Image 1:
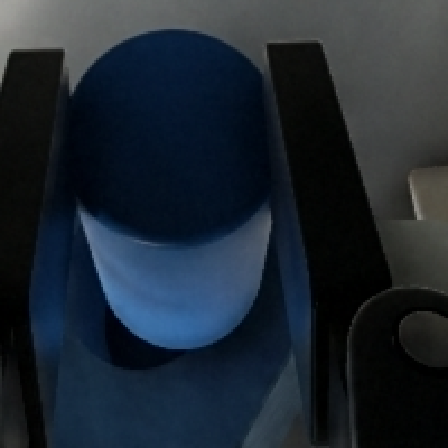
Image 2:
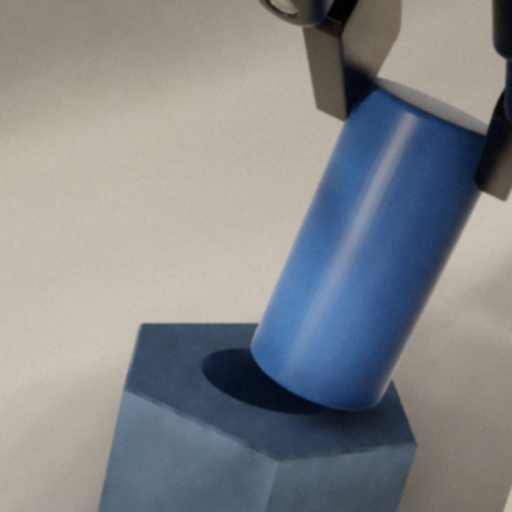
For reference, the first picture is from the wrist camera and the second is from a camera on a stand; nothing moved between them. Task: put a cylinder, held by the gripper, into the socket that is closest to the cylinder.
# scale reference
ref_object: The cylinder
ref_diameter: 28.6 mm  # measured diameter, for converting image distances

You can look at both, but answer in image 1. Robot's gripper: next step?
Swing the cylinder's tail end 8° left, pivoting on its leading end. Move the cylinder 8 mm left and 1 mm down in the image. Then push it straight in.
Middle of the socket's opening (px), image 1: (140, 274)
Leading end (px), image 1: (180, 257)
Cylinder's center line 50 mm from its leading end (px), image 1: (173, 149)
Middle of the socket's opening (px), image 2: (272, 379)
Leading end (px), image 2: (315, 372)
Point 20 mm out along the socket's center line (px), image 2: (296, 289)
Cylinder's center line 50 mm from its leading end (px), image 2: (418, 145)
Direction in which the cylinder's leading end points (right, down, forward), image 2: [-0.39, 0.85, 0.35]
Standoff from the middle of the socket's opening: 4 mm
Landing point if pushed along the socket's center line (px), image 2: (310, 391)
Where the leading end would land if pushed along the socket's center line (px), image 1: (184, 264)
